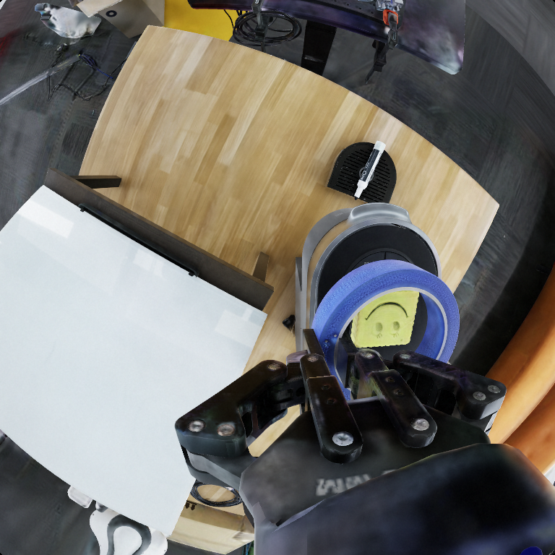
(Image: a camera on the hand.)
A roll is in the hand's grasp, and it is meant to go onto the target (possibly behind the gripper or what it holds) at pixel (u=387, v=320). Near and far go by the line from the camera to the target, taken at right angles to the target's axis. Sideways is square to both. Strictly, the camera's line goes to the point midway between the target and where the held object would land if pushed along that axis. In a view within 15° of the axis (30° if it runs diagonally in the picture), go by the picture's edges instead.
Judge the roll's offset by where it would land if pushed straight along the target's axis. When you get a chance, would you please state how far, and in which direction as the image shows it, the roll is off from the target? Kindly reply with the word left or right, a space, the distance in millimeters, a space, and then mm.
left 8.1 mm

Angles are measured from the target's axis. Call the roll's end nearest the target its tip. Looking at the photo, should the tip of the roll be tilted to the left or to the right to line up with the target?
To the right.

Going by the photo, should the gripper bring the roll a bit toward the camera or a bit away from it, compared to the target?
A bit away from the camera, 10.6 mm.
